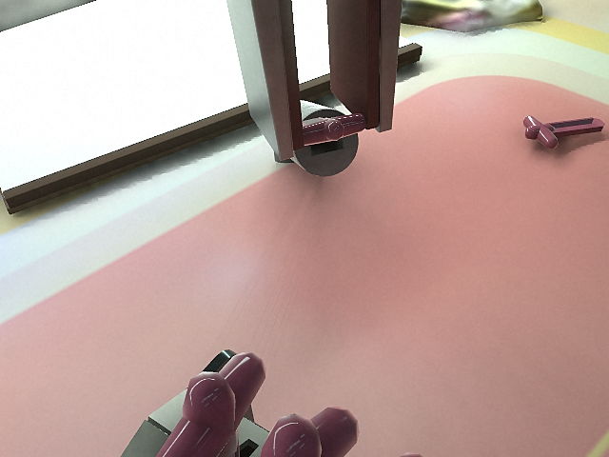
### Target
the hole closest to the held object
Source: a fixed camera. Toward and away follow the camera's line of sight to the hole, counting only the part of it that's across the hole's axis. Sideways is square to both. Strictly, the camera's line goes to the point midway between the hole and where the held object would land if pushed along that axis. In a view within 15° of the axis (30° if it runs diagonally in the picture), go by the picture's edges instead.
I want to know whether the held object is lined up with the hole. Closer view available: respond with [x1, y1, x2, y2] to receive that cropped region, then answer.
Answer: [260, 50, 410, 200]
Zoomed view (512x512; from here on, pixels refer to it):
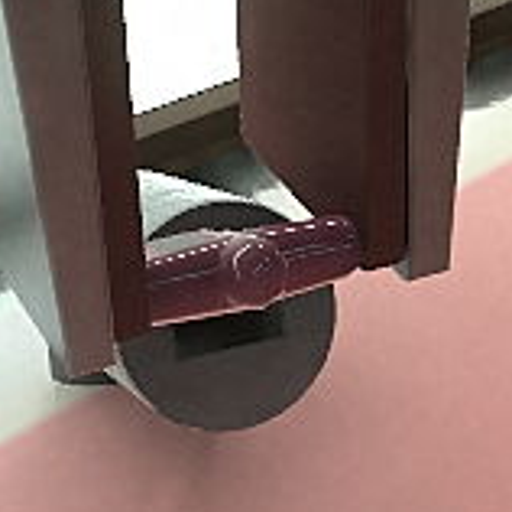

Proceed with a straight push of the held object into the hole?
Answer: No. Move the held object 2.9 mm down in the image and 8.3 mm farther from the camera. Then push it straight in.

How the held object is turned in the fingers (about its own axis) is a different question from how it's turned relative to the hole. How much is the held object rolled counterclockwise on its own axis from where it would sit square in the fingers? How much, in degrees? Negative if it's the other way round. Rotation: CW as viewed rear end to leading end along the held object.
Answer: -1
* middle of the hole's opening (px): [226, 317]
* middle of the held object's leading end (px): [164, 250]
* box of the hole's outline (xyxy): [168, 275, 283, 359]
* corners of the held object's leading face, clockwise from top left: [130, 246], [194, 230], [198, 254], [135, 269]
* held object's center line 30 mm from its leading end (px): [259, 274]
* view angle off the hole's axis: 16°
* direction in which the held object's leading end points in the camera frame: [-0.22, -0.22, 0.95]
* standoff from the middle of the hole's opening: 3.2 mm
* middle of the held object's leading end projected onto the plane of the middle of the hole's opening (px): [156, 246]
